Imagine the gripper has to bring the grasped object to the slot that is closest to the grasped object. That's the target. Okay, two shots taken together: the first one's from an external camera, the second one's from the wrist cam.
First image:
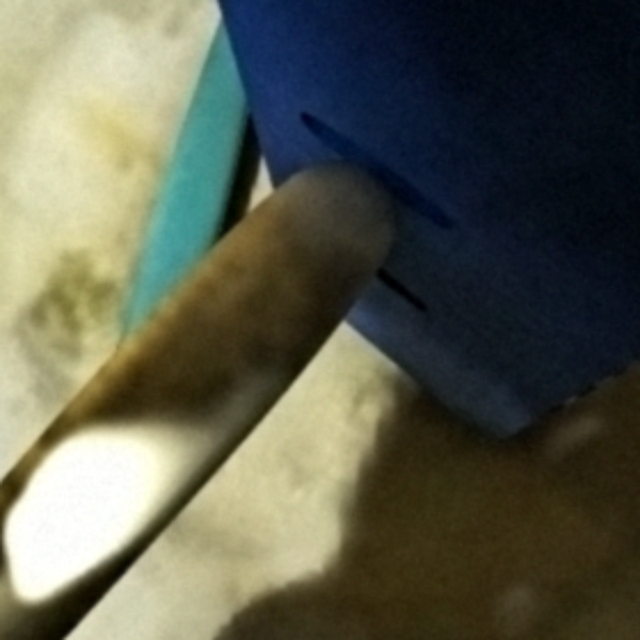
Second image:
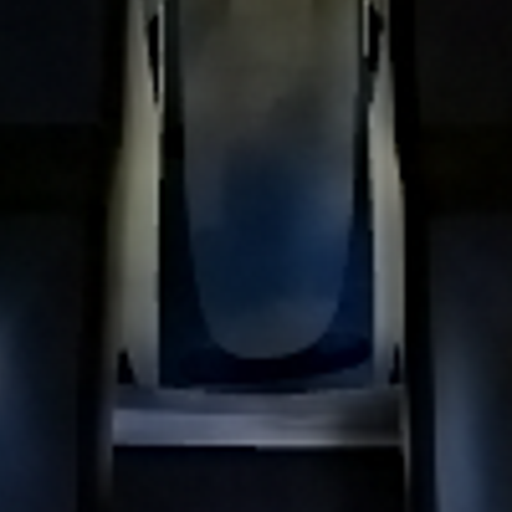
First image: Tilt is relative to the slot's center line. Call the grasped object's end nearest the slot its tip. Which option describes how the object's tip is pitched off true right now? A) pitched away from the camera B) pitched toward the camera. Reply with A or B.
B
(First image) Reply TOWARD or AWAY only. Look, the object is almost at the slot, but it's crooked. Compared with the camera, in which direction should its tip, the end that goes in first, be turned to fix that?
AWAY
